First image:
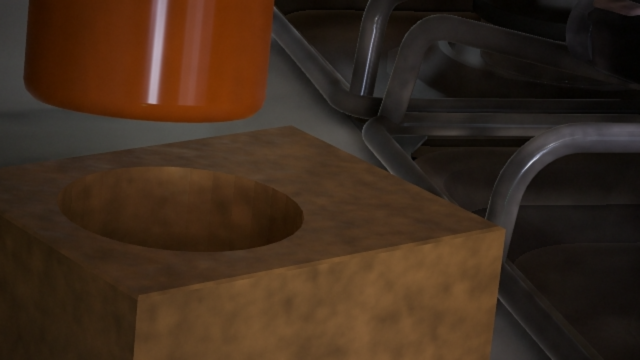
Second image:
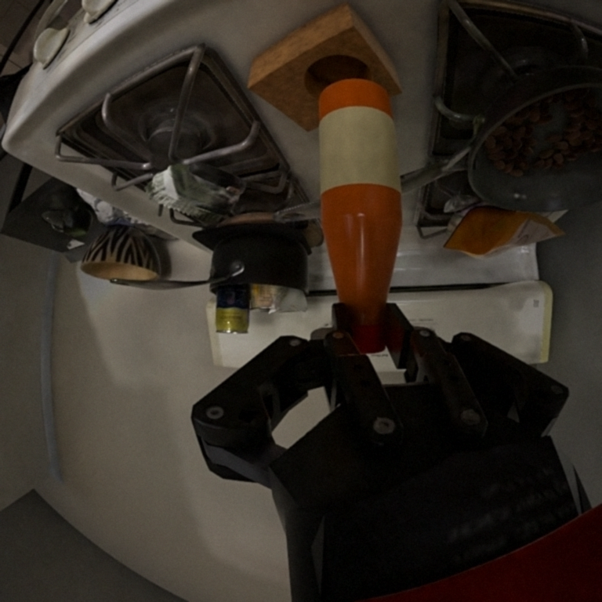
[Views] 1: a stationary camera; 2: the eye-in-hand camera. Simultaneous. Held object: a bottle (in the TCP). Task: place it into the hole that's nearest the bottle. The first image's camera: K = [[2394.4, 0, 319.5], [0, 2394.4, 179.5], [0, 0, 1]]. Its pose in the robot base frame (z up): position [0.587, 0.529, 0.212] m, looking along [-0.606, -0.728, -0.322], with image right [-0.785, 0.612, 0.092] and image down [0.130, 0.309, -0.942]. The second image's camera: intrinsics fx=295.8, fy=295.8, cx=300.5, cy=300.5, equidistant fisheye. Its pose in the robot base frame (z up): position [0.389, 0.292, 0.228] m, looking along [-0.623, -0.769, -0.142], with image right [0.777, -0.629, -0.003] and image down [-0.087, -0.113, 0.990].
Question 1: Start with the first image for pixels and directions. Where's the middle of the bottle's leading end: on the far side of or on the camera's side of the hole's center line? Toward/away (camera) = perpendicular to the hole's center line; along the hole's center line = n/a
Camera's side
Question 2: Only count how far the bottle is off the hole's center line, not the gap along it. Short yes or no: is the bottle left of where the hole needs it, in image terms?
Yes
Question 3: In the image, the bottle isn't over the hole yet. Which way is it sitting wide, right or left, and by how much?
Left, 9.0 mm
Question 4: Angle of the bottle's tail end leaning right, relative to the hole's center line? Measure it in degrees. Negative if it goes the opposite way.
0
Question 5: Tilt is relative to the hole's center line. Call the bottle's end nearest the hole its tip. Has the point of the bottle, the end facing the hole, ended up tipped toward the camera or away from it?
Toward the camera
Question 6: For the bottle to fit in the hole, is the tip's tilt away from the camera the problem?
No
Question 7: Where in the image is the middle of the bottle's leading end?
[143, 106]
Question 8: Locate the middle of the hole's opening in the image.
[181, 207]
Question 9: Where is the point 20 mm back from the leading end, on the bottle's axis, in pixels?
[151, 6]
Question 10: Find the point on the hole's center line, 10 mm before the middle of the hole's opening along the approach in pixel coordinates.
[184, 160]
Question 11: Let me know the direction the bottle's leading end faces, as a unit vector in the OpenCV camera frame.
[-0.09, 0.98, 0.16]
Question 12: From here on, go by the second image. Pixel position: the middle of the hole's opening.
[338, 81]
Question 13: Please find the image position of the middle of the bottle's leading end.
[354, 98]
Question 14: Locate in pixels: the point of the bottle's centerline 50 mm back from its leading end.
[359, 160]
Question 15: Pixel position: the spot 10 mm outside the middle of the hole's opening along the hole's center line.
[339, 89]
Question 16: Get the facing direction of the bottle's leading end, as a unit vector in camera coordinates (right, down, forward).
[0.00, -1.00, -0.03]
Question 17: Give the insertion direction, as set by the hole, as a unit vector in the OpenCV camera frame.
[0.00, -0.99, 0.14]
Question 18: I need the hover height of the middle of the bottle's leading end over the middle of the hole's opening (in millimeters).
21.2 mm
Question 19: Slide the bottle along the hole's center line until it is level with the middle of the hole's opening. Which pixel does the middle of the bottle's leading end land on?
[351, 79]
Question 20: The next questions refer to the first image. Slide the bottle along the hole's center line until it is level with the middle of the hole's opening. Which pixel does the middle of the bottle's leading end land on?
[136, 206]
